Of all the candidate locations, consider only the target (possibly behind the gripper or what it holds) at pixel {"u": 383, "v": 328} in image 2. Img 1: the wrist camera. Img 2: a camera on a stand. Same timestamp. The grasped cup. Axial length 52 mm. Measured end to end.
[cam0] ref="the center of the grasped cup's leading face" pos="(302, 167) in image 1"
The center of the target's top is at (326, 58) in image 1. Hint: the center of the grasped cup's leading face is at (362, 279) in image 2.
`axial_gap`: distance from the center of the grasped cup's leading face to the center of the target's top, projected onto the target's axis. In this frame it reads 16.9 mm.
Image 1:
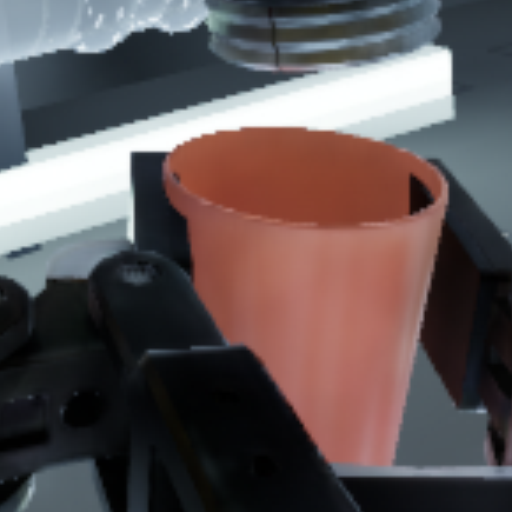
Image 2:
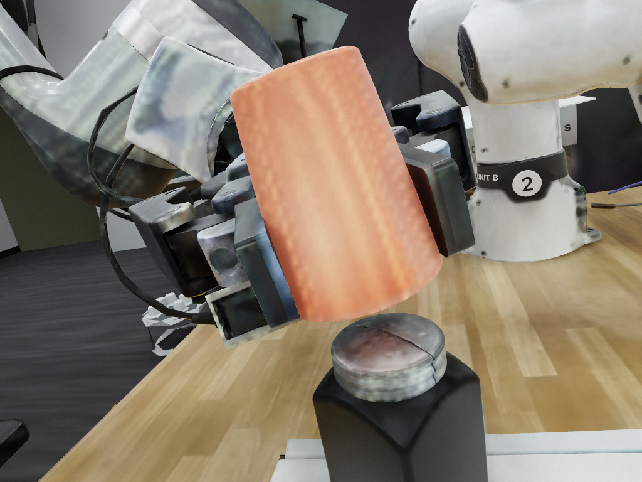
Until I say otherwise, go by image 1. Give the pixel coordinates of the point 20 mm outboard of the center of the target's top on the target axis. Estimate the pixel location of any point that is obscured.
(338, 193)

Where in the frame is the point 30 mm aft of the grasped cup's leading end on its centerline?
(292, 352)

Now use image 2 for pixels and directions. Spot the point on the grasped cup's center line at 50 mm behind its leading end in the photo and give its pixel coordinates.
(295, 79)

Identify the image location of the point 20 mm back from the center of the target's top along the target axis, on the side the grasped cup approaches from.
(371, 259)

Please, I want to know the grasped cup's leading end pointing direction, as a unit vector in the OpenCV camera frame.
[0.32, 0.91, 0.27]

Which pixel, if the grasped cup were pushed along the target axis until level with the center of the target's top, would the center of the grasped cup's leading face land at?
(373, 338)

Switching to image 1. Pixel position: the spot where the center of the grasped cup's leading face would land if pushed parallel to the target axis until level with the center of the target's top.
(291, 55)

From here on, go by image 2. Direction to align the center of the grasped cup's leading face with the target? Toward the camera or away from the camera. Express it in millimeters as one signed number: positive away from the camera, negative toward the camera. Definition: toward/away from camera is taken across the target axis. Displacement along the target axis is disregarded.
4.8

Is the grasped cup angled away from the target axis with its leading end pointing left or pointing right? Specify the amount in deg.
right, 8°

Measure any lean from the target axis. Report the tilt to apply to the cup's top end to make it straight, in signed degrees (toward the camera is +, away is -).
-2°

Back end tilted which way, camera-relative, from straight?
Toward the camera.

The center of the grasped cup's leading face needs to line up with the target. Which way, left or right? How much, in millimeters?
right, 3.2 mm

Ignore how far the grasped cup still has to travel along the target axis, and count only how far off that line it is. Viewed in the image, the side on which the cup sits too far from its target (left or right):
Left

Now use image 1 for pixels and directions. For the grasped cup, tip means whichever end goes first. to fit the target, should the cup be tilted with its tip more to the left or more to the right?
left

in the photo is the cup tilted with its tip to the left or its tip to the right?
right
